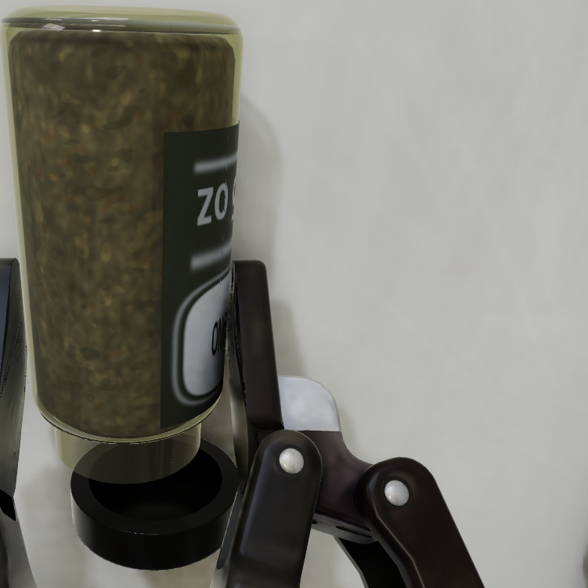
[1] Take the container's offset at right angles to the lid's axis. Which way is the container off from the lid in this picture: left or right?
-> left
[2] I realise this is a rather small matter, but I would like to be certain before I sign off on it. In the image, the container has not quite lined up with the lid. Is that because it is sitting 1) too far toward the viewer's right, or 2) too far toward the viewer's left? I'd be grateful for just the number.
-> 2
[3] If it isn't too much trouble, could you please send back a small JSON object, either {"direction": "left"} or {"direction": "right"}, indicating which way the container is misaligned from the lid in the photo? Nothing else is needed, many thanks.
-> {"direction": "left"}
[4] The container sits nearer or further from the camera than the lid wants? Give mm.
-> Nearer, 7.1 mm.
